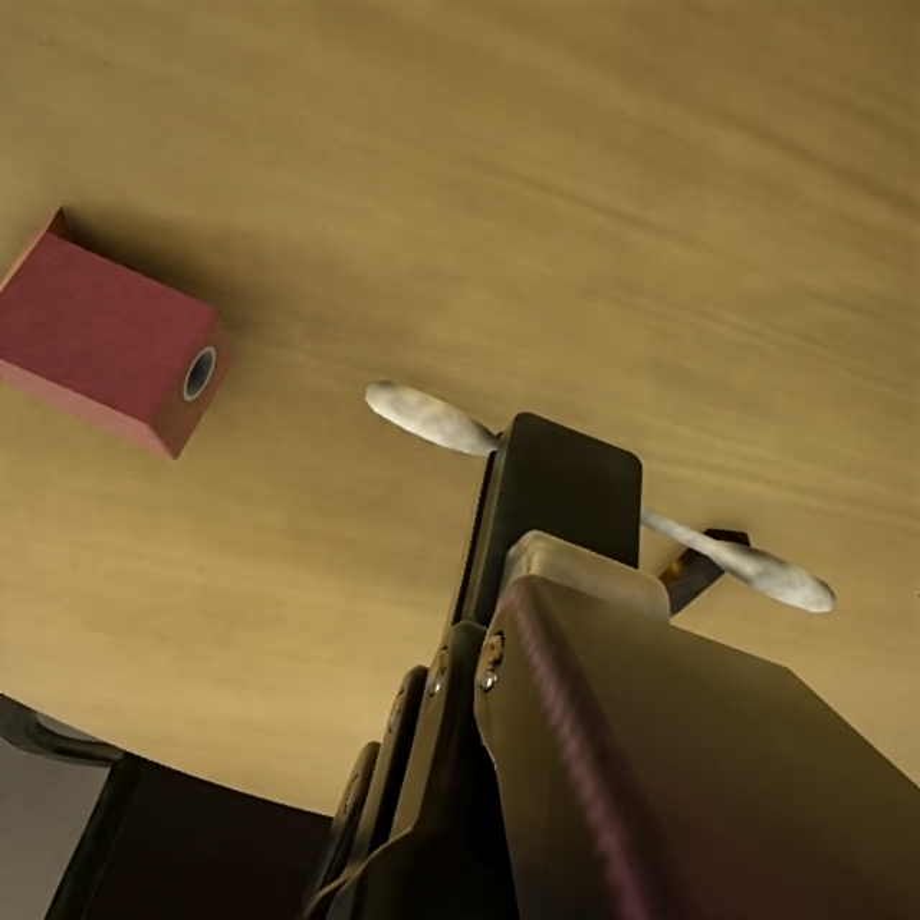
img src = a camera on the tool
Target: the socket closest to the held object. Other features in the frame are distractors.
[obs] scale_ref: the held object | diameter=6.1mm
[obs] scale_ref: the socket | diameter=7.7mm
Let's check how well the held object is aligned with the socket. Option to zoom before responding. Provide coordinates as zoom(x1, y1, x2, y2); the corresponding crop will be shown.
zoom(130, 40, 650, 560)
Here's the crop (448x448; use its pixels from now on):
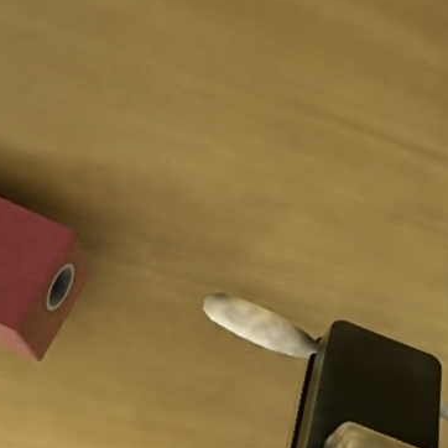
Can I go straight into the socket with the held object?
Not yet. Swing the held object's back end 4° to the near side, pivoting on its leading end. Move the held object 8.4 mm toward the bottom of the picture and 5.0 mm to the far side. Then push it straight in.
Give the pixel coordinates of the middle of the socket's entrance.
(60, 287)
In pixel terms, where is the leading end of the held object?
(204, 300)
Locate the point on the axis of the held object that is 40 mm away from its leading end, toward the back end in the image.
(406, 393)
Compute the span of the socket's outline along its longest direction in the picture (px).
43 px
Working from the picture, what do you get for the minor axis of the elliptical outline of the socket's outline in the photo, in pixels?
15 px
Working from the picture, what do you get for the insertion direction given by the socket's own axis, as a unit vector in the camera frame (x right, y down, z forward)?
[-0.91, -0.41, -0.02]
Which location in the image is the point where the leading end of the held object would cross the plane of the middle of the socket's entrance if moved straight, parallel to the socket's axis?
(70, 239)
